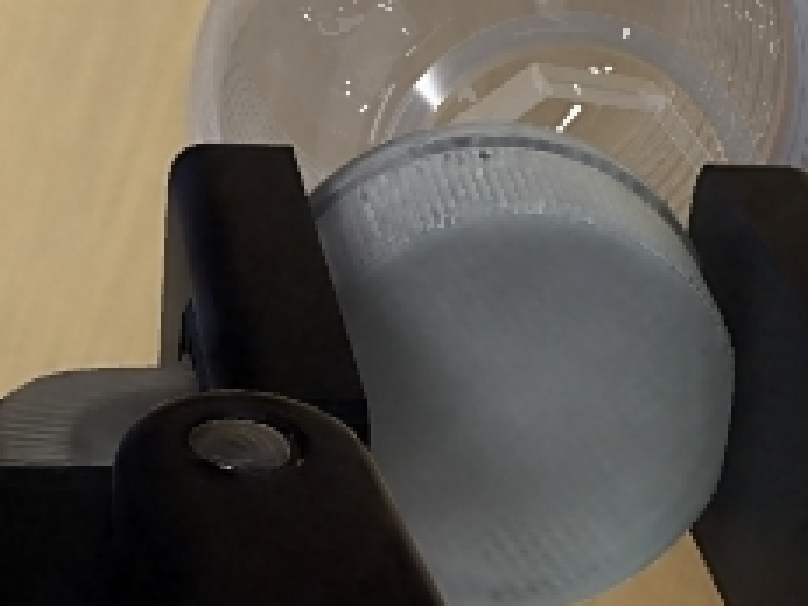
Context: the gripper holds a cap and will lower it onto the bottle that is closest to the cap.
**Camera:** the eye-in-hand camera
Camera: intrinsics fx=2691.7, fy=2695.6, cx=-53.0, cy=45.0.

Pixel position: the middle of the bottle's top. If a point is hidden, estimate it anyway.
(579, 227)
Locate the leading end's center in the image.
(474, 331)
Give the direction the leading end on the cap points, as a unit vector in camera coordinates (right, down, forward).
[0.02, -0.34, 0.94]
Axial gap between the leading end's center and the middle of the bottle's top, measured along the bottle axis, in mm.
Hard to tell from nearly end-on: probably 27 to 49 mm. A side view would settle it.
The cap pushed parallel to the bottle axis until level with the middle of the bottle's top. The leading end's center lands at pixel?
(446, 223)
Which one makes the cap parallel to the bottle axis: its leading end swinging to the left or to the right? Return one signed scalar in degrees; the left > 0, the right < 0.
-6
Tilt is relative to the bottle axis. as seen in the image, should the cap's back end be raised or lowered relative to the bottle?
it should be raised.
